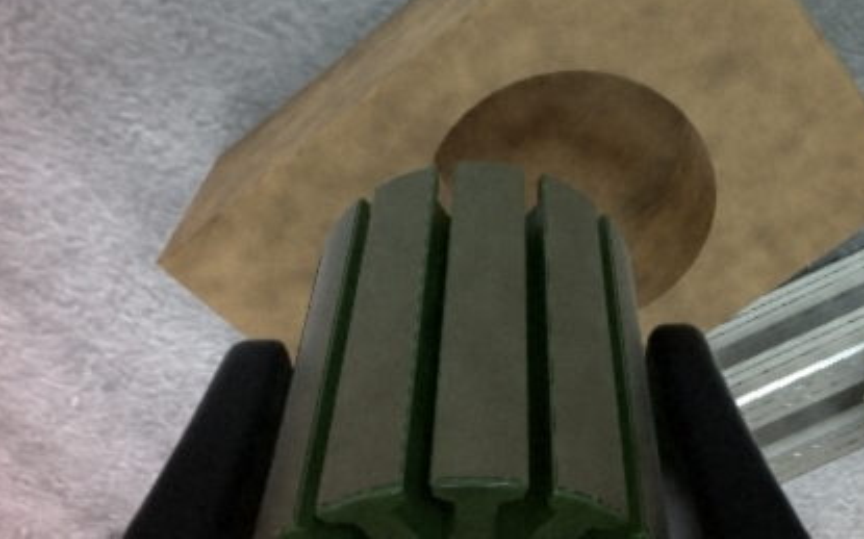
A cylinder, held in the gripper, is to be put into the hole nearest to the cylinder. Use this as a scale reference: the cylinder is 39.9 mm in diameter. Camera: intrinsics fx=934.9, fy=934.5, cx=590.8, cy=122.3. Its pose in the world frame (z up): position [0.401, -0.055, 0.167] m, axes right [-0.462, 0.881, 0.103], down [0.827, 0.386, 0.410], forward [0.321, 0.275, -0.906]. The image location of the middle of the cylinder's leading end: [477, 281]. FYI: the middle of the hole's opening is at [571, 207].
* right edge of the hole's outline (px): [716, 194]
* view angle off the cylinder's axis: 45.2 deg

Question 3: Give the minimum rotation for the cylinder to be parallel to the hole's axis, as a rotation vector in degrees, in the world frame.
[4, -11, 0]

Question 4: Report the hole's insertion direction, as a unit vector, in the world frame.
[0.00, 0.00, -1.00]

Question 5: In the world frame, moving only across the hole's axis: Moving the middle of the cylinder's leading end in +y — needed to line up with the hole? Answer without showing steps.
yes

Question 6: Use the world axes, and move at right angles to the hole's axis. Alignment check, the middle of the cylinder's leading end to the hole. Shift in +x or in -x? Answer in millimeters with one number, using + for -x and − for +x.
5

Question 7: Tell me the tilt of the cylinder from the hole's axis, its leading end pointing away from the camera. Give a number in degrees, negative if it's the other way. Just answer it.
-11.3

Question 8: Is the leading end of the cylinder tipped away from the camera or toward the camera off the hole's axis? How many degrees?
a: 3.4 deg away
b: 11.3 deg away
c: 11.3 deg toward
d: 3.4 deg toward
c

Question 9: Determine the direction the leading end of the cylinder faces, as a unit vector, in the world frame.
[-0.19, -0.06, -0.98]

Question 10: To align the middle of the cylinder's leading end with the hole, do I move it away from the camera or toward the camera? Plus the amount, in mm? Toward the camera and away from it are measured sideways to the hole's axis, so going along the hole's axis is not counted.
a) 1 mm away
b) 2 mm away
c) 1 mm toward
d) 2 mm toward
b

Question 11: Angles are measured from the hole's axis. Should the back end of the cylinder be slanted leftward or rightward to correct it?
It should be slanted rightward.

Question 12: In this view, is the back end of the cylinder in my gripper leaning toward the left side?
Yes
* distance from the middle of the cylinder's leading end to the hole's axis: 14 mm
